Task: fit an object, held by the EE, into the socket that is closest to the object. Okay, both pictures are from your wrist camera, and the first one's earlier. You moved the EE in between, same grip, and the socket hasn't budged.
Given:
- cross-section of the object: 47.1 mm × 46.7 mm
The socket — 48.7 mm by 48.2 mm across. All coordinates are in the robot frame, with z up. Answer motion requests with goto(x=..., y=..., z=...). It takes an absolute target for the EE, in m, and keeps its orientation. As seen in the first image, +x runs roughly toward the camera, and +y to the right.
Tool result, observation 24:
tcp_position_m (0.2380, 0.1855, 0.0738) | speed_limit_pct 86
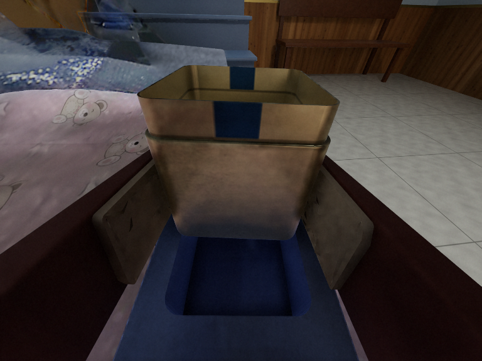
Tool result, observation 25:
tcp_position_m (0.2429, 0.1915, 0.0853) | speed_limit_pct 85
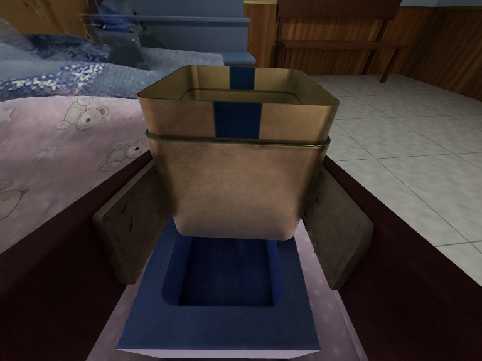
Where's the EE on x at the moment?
0.2429 m
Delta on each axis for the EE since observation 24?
(0.0049, 0.0060, 0.0115)
